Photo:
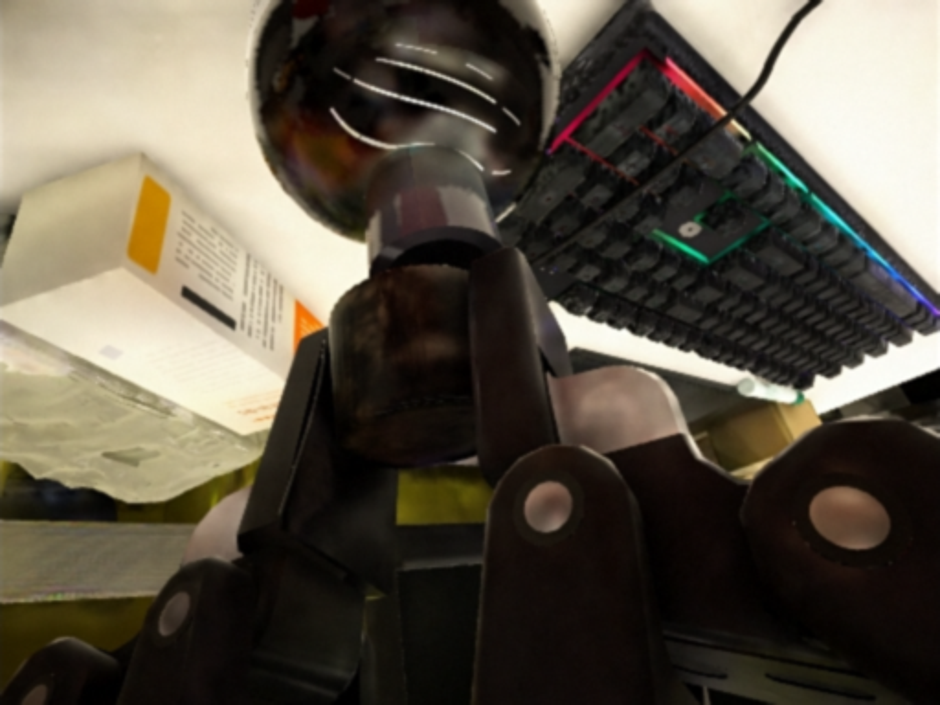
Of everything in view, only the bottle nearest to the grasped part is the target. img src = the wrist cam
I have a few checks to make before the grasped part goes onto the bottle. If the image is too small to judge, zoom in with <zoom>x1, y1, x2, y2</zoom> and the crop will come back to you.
<zoom>240, 190, 590, 540</zoom>
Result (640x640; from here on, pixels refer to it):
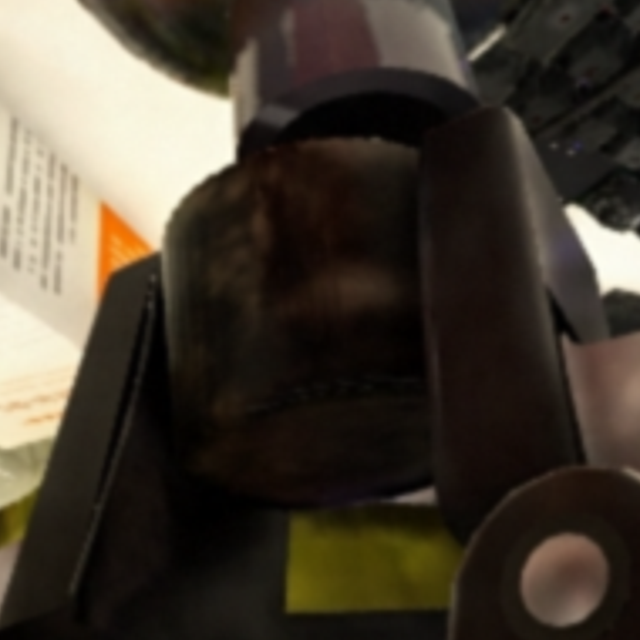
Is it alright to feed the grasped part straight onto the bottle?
No. Move the grasped part 5 mm to the right and 3 mm toward the viewer. Then slide it straight on.
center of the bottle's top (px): (363, 156)
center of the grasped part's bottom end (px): (322, 236)
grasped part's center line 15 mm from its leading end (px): (345, 393)
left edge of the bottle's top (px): (235, 175)
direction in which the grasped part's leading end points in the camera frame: [-0.17, -0.86, 0.48]
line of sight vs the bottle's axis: 53.2°
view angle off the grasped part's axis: 56.5°
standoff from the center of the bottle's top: 6 mm
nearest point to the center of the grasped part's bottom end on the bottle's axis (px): (373, 211)
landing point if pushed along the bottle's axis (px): (314, 181)
